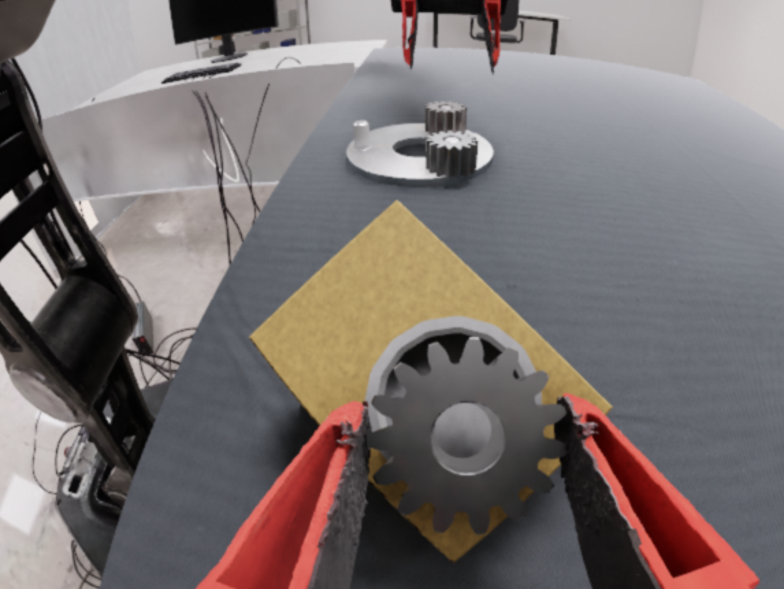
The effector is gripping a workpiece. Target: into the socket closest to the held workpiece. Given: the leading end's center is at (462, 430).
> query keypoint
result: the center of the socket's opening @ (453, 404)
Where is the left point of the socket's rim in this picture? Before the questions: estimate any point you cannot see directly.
(375, 403)
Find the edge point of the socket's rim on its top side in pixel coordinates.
(453, 327)
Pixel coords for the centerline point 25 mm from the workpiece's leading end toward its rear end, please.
(467, 438)
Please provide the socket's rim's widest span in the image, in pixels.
155 px
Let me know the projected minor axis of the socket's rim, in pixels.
151 px
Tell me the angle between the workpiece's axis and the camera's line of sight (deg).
4°
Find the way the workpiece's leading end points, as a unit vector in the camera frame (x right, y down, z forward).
[0.05, 0.32, 0.95]
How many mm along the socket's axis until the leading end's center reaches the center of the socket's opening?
Unclear when looking along the axis: probably 5 to 18 mm. A side view would help.
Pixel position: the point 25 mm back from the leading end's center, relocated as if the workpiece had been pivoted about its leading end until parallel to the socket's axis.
(465, 441)
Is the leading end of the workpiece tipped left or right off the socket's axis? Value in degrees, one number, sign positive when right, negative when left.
-1
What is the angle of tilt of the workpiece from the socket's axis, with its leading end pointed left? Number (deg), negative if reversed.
1
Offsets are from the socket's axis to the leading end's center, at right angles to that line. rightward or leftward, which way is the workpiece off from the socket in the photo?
rightward
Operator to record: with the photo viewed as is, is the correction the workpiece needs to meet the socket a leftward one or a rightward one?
Leftward
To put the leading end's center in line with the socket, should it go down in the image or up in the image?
up
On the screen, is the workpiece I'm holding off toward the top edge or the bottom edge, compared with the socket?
bottom
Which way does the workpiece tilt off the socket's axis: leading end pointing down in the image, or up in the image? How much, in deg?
down, 1°
